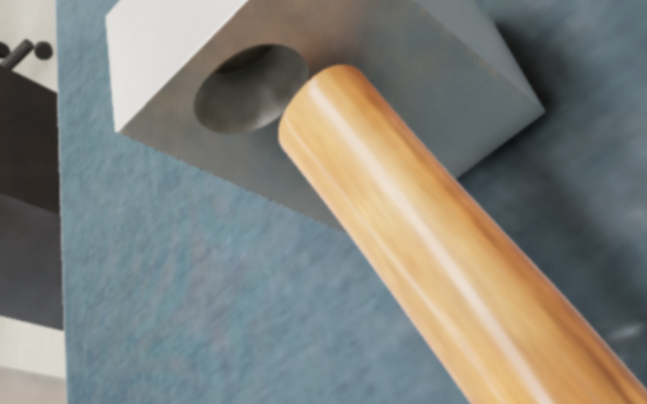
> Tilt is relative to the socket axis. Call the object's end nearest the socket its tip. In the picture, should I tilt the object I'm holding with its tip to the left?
No

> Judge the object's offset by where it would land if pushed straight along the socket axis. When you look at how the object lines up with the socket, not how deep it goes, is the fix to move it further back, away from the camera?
No

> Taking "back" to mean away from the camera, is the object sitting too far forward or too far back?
too far back

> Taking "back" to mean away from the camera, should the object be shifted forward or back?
forward

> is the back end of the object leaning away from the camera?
no

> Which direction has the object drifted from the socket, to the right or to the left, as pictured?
It has drifted to the right.

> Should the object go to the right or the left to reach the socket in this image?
The left

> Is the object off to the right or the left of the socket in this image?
The right
